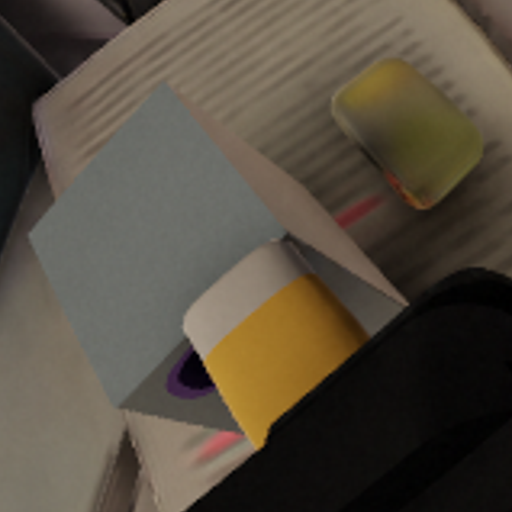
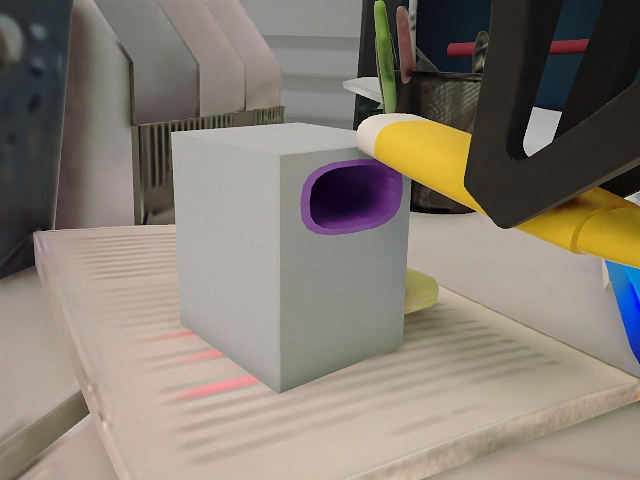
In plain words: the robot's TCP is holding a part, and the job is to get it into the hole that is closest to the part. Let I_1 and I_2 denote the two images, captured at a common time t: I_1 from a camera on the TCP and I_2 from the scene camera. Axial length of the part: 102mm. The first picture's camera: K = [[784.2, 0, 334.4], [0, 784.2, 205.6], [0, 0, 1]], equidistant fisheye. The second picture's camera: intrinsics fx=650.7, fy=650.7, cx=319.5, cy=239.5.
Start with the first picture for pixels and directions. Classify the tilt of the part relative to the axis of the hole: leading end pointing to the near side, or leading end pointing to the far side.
near side
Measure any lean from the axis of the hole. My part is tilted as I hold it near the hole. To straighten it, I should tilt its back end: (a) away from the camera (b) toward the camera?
b
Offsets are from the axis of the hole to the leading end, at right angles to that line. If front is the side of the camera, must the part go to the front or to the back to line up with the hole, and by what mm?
To the back, 19.7 mm.
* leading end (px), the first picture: [233, 281]
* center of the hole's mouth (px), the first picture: [242, 335]
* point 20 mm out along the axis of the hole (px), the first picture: [293, 408]
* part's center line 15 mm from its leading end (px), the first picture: [278, 345]
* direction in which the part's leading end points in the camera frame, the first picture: [-0.57, -0.71, 0.40]
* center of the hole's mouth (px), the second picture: [354, 196]
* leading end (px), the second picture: [388, 132]
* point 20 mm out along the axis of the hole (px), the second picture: [408, 210]
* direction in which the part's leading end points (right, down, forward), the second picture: [-0.58, -0.40, 0.71]
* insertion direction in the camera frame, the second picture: [-0.65, -0.22, 0.73]
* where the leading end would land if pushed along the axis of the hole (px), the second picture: [384, 131]
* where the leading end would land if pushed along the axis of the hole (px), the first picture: [230, 275]
